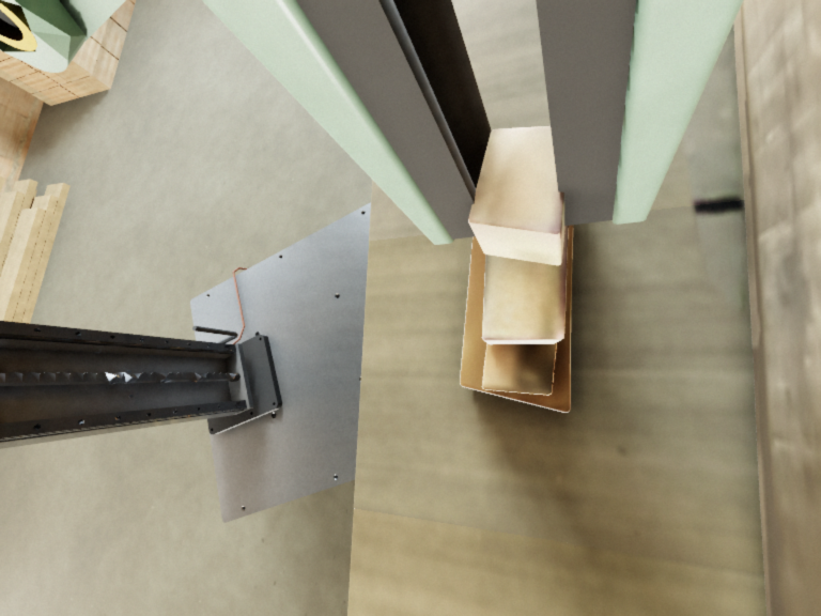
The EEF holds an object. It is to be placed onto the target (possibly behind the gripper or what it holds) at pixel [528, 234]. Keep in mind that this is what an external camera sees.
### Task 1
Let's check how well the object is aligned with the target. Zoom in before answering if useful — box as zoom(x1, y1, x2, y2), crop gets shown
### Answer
zoom(330, 80, 700, 450)
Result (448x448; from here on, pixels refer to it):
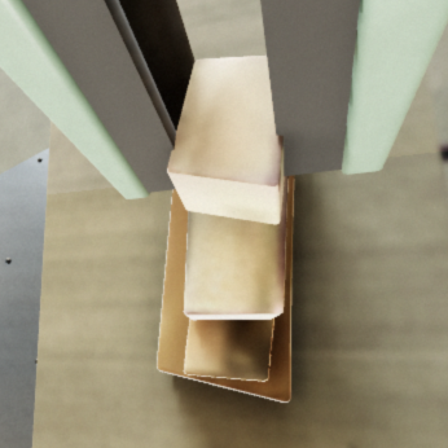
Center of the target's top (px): x=240, y=186
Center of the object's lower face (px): x=241, y=165
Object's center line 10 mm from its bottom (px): x=230, y=125
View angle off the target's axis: 23°
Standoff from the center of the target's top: 8.7 mm
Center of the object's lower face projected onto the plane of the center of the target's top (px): x=239, y=186
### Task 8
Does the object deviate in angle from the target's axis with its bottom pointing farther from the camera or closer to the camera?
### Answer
Closer
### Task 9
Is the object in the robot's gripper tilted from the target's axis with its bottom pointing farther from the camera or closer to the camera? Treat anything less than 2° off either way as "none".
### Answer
Closer
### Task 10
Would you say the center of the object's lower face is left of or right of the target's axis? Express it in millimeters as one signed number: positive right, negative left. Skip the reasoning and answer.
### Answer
-0.1
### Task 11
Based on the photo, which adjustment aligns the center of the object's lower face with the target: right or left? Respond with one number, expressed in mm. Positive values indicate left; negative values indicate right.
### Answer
-0.1
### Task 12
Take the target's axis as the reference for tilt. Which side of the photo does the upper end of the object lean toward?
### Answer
The left.
